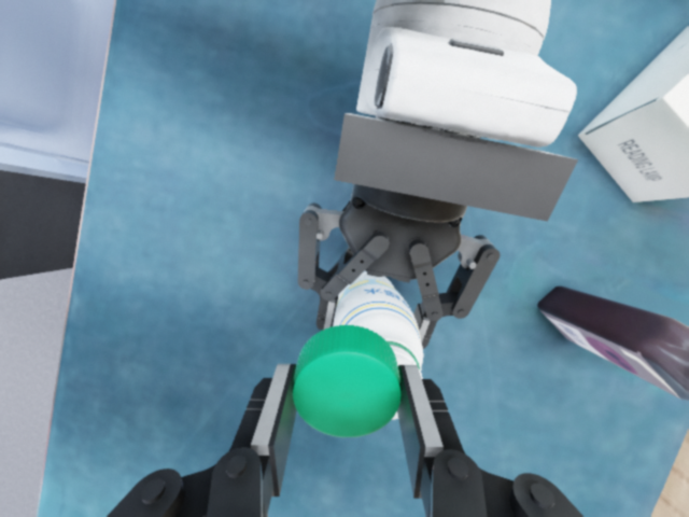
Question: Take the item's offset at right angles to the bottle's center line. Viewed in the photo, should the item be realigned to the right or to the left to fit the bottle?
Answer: Right
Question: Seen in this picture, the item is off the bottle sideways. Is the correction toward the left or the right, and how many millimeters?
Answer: Toward the right, 17.8 mm
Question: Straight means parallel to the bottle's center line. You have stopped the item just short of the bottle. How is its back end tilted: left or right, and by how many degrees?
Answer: Left, 2°
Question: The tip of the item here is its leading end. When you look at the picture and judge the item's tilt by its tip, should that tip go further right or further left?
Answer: The tip should go further left.
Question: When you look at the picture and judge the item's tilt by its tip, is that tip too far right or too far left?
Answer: The tip is too far right.
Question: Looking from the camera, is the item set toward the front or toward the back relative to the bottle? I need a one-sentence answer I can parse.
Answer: It is set toward the front.
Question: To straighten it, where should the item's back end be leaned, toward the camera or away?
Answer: It should be leaned toward the camera.
